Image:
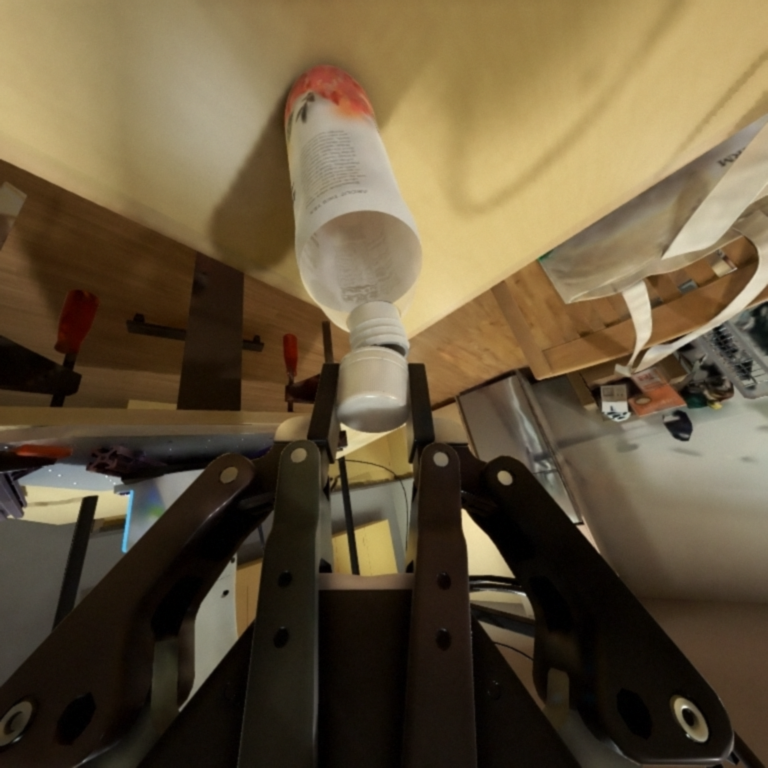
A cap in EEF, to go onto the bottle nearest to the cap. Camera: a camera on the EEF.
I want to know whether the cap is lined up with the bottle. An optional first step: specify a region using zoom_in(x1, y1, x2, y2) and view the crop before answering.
zoom_in(320, 310, 430, 420)
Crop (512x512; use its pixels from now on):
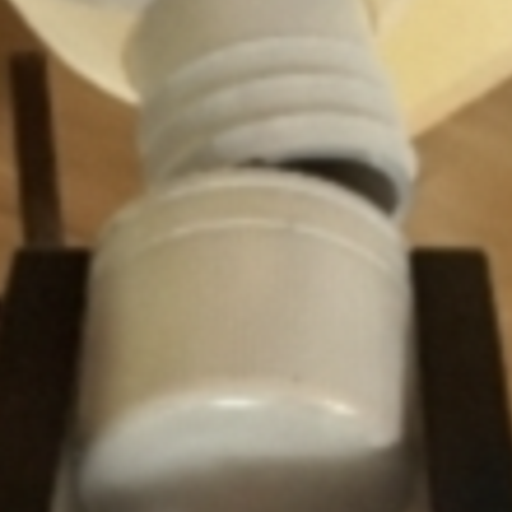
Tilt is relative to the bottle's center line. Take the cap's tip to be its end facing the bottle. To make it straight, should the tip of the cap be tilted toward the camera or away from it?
The tip should be tilted 17° toward the camera.
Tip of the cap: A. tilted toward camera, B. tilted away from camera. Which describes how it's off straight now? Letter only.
B
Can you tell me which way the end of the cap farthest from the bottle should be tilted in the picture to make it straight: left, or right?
Right
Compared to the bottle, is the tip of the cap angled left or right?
Right.
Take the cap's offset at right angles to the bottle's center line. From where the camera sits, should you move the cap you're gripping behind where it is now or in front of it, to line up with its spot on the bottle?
In front
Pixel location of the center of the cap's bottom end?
(253, 290)
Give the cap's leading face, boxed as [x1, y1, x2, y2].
[86, 166, 420, 390]
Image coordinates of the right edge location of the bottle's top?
(416, 193)
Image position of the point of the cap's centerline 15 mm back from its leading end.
(249, 414)
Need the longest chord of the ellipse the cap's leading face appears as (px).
334
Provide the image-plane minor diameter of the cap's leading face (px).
224
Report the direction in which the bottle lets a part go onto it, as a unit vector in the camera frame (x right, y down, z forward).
[-0.20, -0.90, 0.39]
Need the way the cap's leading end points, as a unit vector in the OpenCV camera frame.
[0.00, -0.77, 0.64]
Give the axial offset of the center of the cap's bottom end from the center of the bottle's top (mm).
5
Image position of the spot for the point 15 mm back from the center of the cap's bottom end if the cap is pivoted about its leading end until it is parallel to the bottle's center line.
(283, 433)
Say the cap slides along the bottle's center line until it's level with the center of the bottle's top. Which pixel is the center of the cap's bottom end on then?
(243, 242)
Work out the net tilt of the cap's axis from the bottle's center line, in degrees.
20
